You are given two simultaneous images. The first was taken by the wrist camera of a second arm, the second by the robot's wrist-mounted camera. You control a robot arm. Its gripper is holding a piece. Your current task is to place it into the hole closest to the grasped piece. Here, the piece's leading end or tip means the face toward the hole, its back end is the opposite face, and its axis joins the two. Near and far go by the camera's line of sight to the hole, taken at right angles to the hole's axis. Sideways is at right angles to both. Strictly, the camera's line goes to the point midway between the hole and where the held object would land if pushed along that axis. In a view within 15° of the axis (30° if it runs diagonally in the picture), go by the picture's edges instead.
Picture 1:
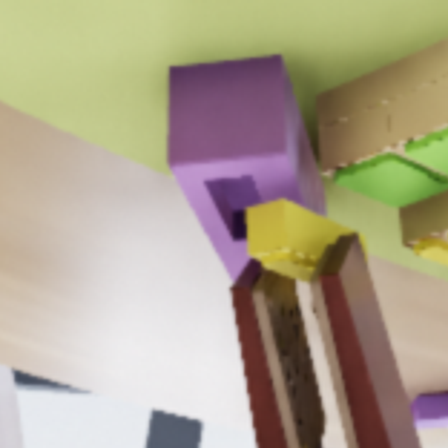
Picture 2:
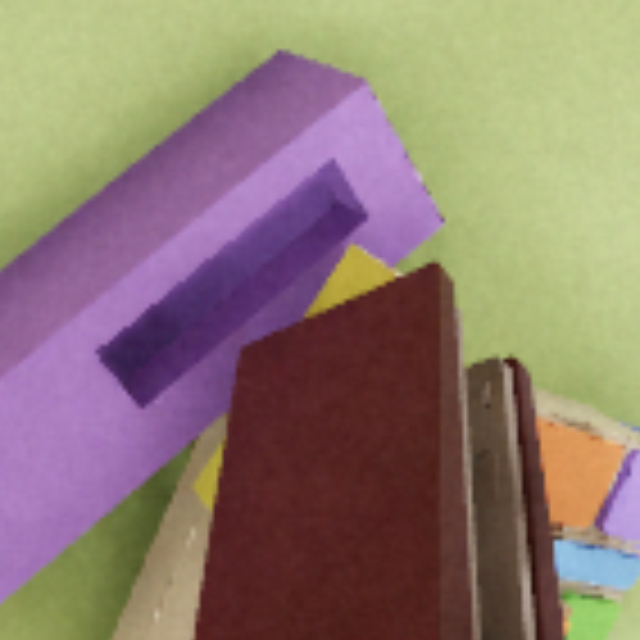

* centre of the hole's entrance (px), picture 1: [241, 210]
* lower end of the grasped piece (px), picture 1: [308, 222]
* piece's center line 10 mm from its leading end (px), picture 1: [311, 271]
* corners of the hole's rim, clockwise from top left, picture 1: [202, 180], [251, 175], [277, 236], [233, 240]
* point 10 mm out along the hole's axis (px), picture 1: [242, 257]
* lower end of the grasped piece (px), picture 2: [297, 380]
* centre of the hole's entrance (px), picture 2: [237, 283]
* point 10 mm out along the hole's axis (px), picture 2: [280, 314]
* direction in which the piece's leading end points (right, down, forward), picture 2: [-0.51, -0.28, 0.81]
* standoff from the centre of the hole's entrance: 0.004 m
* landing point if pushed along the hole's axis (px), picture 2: [282, 369]
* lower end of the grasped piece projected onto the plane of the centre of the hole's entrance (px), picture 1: [307, 206]
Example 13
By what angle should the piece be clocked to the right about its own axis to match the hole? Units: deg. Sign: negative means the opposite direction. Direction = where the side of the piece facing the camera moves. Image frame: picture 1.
22.2
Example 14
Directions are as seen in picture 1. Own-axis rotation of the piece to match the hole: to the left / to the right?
right
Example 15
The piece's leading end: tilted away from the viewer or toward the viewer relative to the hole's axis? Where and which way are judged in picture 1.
toward
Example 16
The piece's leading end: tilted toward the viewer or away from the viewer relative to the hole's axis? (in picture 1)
toward
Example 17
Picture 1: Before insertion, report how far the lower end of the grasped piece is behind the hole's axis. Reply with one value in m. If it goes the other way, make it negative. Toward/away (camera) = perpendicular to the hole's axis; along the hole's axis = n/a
0.000
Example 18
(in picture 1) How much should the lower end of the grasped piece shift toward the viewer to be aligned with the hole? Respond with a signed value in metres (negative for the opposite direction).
0.000
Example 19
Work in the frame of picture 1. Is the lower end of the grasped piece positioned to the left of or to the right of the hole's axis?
right
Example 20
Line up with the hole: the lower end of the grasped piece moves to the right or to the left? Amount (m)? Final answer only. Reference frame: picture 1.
left, 0.012 m
